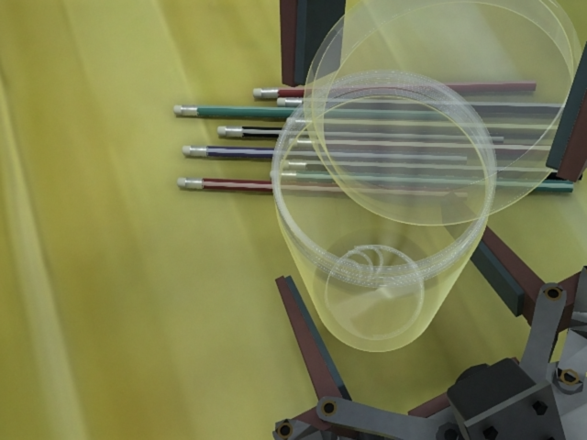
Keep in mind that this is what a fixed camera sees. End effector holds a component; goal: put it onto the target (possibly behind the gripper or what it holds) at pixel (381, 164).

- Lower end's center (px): (438,105)
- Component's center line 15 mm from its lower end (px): (430,75)
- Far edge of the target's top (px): (396,67)
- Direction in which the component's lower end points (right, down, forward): [0.36, 0.33, 0.87]
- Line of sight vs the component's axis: 31 degrees
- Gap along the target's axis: 0.0117 m
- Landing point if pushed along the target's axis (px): (434,125)
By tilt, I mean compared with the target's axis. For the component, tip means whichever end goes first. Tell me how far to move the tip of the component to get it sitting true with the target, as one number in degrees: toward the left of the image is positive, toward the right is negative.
14°
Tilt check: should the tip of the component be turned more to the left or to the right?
left
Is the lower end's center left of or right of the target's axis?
Right
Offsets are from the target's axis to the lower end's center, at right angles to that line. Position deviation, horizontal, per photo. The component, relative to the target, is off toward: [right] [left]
Right
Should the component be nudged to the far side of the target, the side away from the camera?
No
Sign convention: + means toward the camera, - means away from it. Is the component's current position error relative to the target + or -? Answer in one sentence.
The error is -.
